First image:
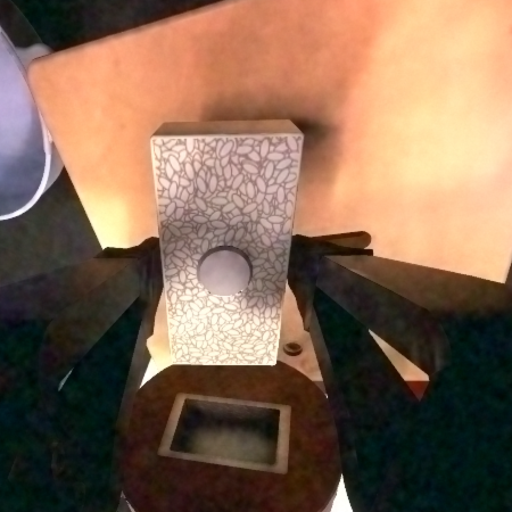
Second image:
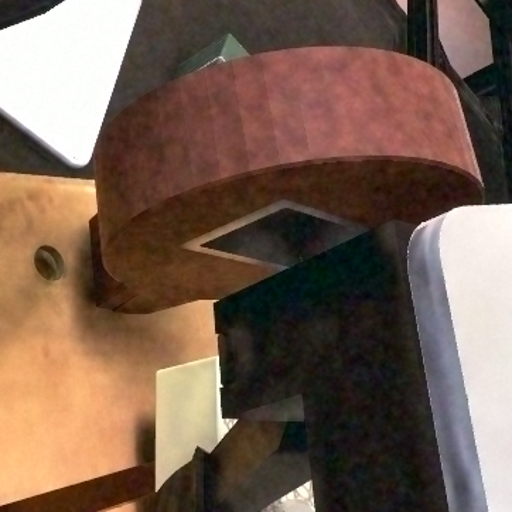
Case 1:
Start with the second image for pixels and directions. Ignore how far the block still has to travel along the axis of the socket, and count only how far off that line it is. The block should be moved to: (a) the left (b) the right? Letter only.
b
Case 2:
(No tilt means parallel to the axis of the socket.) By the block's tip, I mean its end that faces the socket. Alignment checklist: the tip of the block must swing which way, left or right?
left
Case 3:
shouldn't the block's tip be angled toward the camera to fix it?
no
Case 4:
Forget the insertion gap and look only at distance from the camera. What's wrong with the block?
Too far from the camera.
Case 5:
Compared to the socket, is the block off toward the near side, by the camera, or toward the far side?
Toward the far side, 14.7 mm.
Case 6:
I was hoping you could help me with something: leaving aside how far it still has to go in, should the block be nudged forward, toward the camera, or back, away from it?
forward
